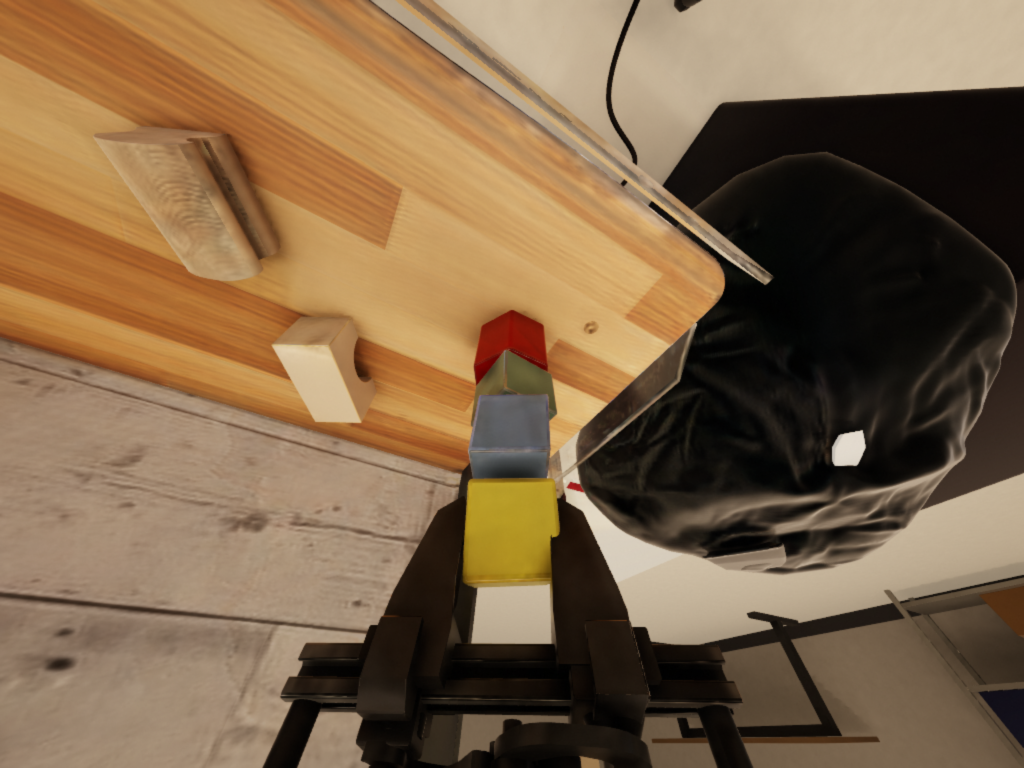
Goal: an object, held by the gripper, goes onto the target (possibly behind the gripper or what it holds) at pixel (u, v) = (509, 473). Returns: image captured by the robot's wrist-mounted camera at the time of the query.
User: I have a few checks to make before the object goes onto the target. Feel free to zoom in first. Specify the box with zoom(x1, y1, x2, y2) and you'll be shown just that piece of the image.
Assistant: zoom(420, 430, 620, 630)
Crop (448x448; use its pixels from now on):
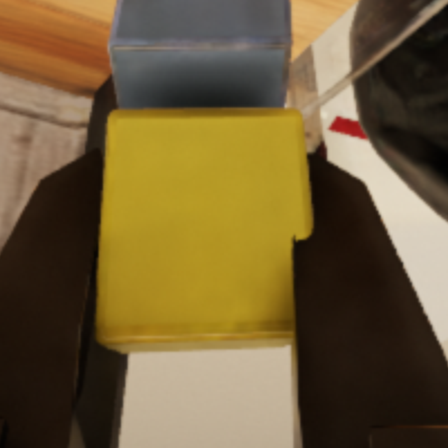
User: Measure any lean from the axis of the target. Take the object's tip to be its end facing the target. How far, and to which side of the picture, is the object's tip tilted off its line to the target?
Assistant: 1.5° to the left
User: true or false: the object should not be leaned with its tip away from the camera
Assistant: false
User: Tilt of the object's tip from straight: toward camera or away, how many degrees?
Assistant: Toward, 13.7°
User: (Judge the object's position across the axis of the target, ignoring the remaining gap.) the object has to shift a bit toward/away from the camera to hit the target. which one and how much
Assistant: toward, 2.0 mm
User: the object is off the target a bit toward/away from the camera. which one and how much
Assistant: away, 2.0 mm
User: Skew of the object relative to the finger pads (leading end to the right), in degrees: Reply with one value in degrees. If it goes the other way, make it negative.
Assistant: -1.8
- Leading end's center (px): (200, 134)
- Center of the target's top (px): (201, 97)
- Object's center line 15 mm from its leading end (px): (202, 235)
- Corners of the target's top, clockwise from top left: (105, 45), (294, 43), (282, 142), (122, 144)
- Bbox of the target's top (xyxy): [105, 43, 294, 144]
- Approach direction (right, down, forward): [-0.01, -0.66, 0.75]
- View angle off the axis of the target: 57.2°
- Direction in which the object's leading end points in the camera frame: [-0.03, -0.82, 0.58]
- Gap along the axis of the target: 5.6 mm
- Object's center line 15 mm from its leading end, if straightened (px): (200, 227)
